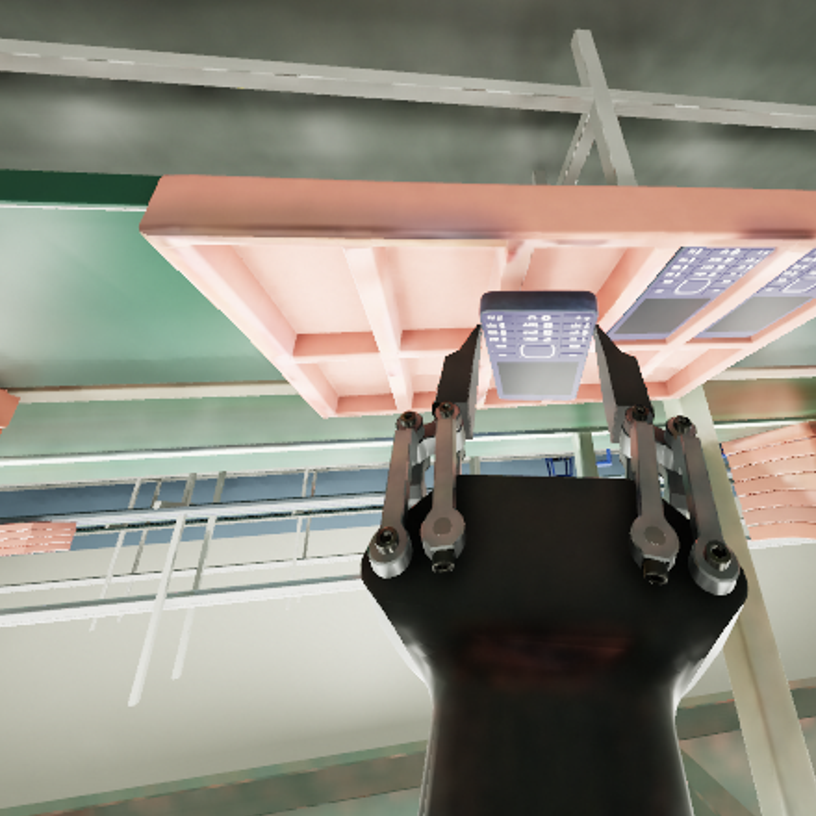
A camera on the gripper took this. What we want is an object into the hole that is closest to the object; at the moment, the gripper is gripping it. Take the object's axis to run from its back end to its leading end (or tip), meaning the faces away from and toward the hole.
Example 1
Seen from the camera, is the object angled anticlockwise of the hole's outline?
Yes

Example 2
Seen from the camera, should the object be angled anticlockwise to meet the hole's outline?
No

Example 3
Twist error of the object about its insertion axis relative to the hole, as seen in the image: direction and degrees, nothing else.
counterclockwise 11°

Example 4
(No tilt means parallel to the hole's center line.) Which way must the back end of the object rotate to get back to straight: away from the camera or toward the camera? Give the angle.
Away from the camera, 4°

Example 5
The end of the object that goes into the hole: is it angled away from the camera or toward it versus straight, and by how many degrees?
Away from the camera, 4°

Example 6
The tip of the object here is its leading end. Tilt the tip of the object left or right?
Left

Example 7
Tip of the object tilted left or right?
Right

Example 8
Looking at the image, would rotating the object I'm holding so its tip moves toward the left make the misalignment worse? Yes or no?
No

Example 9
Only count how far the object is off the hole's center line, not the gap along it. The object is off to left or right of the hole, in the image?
Left

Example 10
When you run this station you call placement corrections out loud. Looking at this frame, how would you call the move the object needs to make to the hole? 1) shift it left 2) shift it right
2
